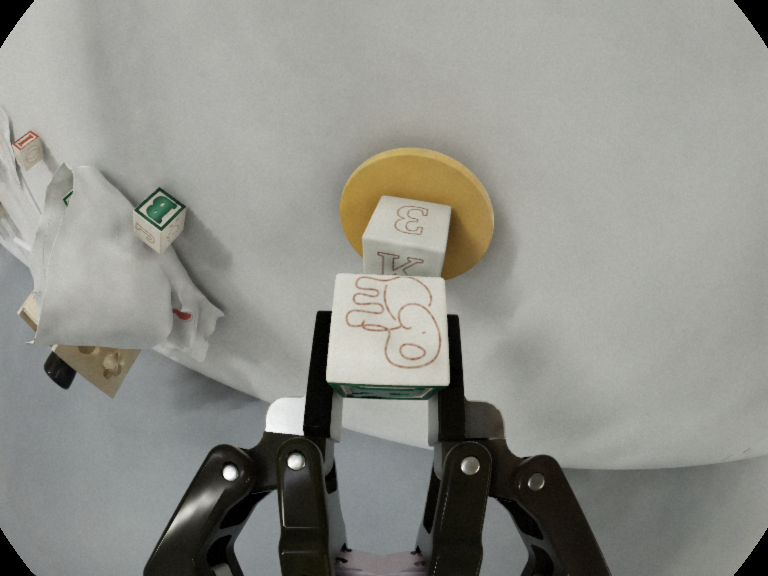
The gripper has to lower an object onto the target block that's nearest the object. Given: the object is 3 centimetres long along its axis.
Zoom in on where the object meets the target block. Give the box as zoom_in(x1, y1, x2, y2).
zoom_in(180, 90, 520, 430)
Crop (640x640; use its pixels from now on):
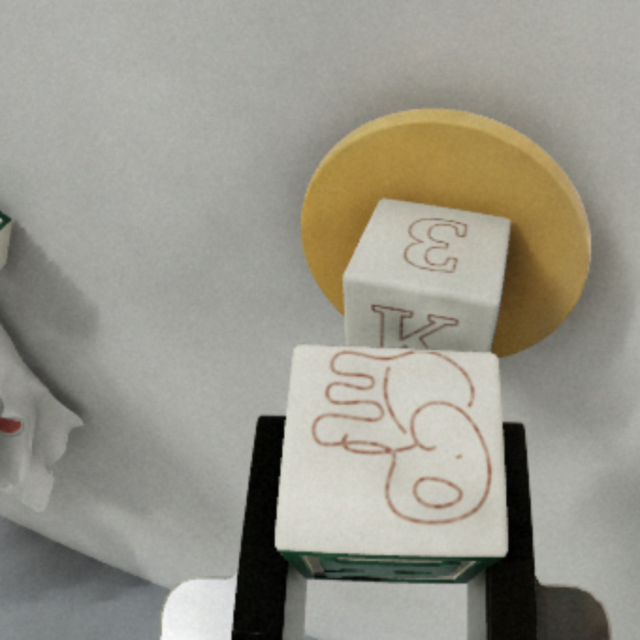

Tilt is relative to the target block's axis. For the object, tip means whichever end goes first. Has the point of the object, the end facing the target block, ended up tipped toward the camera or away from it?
Toward the camera

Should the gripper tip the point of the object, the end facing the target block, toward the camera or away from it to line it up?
Away from it

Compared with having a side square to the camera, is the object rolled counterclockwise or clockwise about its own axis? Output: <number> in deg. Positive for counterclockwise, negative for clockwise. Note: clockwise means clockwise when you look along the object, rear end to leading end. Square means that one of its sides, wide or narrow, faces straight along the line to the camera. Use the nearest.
-2

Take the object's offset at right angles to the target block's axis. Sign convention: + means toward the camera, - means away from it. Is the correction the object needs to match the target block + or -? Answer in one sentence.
The correction is -.

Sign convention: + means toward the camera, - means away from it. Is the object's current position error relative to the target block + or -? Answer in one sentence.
The error is +.

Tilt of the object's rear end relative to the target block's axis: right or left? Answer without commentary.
Right

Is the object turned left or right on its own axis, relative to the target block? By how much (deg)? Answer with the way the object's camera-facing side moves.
Right, 3 degrees

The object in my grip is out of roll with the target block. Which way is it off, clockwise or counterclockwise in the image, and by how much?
Clockwise, by 3°.
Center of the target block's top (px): (415, 345)
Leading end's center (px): (392, 389)
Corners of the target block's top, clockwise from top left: (340, 275), (501, 303), (478, 406), (345, 380)
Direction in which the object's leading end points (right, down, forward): [0.03, -0.89, 0.46]
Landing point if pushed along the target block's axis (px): (416, 309)
